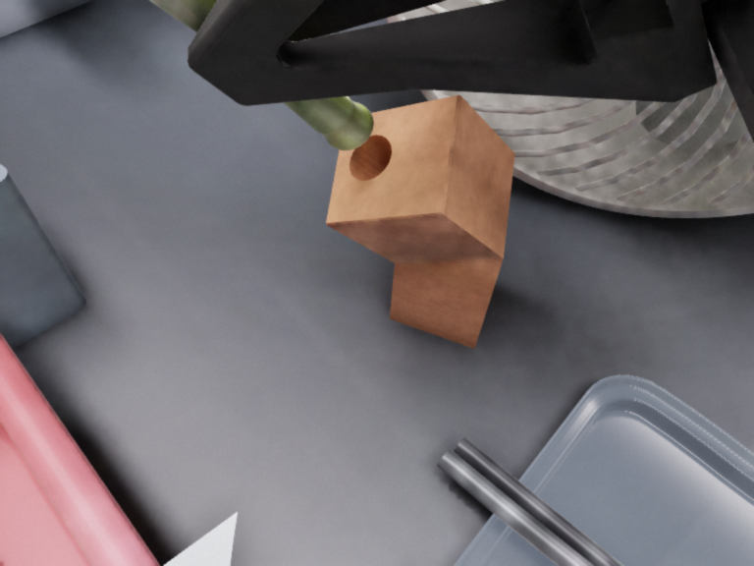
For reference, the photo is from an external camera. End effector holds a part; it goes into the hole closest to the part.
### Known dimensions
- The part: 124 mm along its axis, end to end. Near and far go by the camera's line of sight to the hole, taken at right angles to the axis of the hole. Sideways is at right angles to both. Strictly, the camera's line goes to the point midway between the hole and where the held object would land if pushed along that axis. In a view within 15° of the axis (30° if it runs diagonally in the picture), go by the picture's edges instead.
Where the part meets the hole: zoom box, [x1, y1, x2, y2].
[280, 70, 440, 230]
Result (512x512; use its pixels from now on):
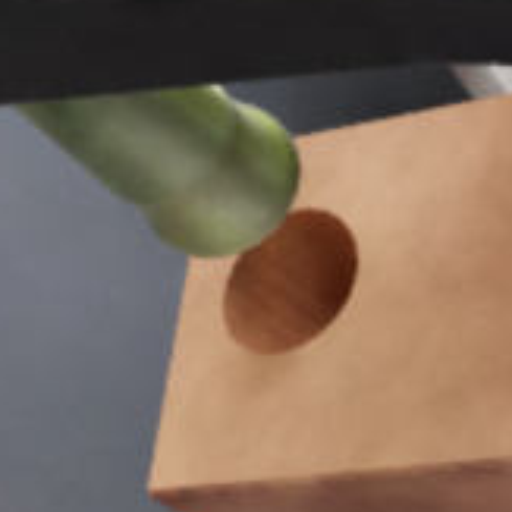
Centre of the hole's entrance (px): (289, 283)
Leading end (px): (242, 197)
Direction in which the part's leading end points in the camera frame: [0.54, 0.28, 0.80]
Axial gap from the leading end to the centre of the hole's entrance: 11.5 mm
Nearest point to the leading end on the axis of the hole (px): (192, 211)
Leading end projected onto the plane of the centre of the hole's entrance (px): (337, 270)
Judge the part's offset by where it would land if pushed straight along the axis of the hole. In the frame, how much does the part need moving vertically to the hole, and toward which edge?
2.8 mm, toward the bottom edge
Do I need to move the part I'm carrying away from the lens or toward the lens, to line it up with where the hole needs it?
I need to move it away from the lens.
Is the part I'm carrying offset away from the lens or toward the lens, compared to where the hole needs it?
It's offset toward the lens.
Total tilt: 2°
